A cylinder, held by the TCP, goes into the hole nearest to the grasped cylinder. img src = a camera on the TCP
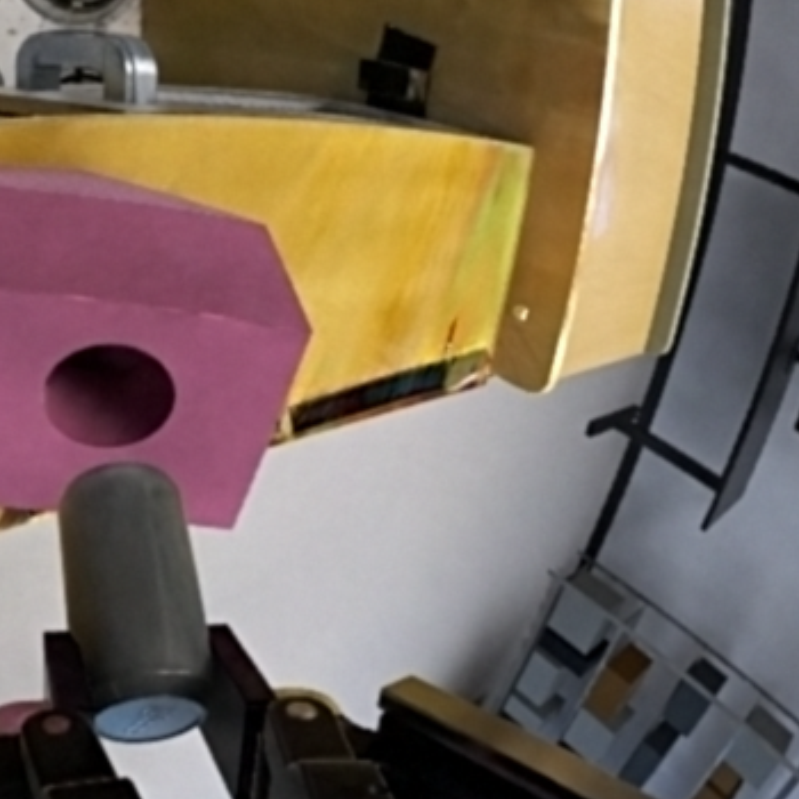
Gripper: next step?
Swing the cylinder's tail end 4 degrees left and 6 degrees to the near side, pivoting on its leading end. Move the cylinder 7.9 mm to the near side. Then slide it straight in.
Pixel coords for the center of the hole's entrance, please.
(108, 398)
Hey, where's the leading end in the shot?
(118, 500)
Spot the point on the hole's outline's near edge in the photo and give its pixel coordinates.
(104, 343)
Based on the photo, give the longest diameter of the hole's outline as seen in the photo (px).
133
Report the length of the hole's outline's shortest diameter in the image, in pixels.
103
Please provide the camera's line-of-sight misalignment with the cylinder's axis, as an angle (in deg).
52
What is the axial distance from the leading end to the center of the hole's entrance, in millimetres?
27.2
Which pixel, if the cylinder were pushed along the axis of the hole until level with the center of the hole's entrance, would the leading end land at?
(113, 422)
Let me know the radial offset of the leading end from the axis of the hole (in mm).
8.0
